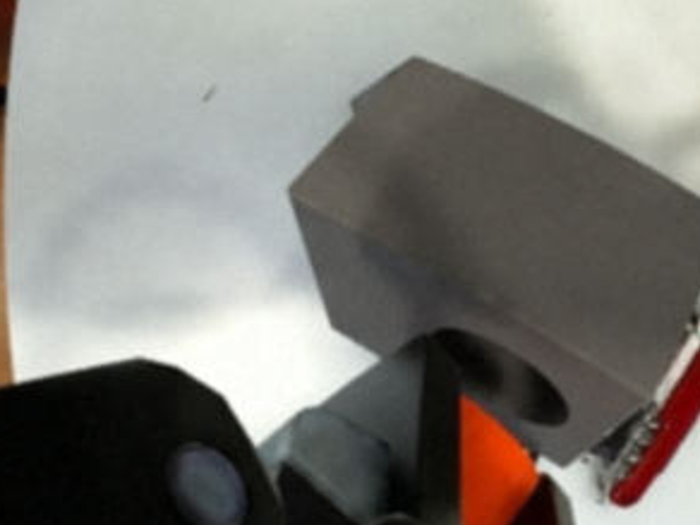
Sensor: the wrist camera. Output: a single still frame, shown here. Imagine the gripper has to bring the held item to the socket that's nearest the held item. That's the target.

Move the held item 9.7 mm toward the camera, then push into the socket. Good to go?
No. That move goes the wrong way. Tilt the held item's rear end 5° right, pivoting on its leading end. Shift the held item 9.7 mm away from the camera. Then slide it straight in.

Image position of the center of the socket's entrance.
(498, 379)

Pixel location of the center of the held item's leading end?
(465, 431)

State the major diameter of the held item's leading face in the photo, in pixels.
177 px

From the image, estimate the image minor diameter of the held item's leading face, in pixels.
50 px

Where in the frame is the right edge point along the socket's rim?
(565, 423)

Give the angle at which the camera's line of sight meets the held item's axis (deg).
74°

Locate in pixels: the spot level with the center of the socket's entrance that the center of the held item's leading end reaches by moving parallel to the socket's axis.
(509, 362)

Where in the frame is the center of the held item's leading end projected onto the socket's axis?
(457, 443)

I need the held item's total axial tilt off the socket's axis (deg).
5°
